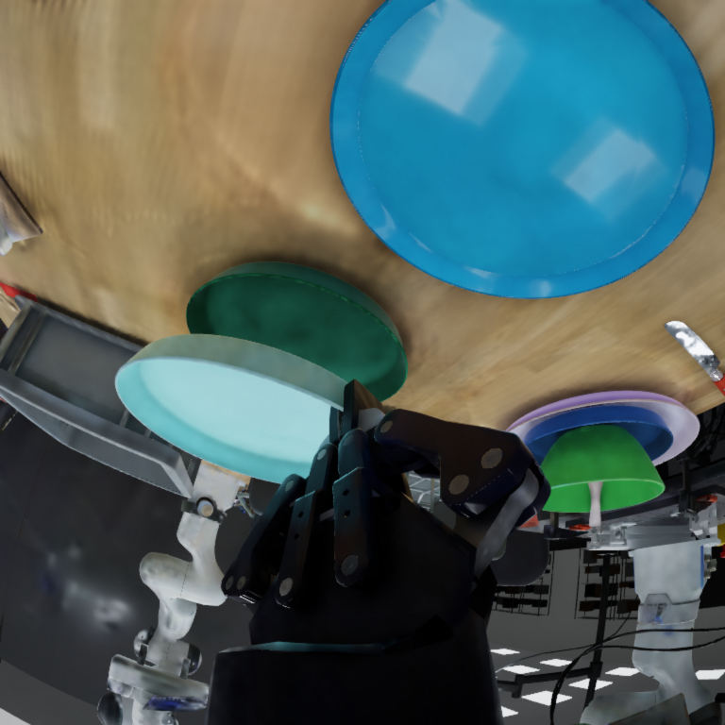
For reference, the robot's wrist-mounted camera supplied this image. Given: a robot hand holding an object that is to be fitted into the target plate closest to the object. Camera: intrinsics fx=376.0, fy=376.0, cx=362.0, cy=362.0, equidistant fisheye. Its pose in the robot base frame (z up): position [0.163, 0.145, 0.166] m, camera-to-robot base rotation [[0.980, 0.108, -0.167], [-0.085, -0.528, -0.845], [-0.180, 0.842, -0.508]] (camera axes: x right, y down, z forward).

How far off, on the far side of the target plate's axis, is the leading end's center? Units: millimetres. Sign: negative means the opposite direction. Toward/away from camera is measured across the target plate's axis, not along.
-27.7

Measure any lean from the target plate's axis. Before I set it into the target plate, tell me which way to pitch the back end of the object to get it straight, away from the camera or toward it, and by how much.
Away from the camera by 3.3°

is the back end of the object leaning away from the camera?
no

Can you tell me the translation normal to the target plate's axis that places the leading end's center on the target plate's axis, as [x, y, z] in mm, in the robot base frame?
[-1.9, -29.5, 0.0]

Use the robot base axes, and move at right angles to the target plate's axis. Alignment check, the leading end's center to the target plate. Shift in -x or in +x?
-x

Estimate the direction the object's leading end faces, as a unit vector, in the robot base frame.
[-0.04, -0.05, -1.00]

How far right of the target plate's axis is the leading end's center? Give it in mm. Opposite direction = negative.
-10.5

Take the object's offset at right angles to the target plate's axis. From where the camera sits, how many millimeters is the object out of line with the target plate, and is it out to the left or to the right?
10.5 mm, to the left
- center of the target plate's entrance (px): (292, 356)
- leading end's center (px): (258, 412)
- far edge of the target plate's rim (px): (277, 396)
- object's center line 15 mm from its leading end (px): (252, 433)
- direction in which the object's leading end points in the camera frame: [0.15, -0.82, 0.55]
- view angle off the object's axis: 67.8°
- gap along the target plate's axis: 63.1 mm
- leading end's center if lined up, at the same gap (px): (269, 429)
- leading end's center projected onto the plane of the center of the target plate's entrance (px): (285, 334)
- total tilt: 3.4°
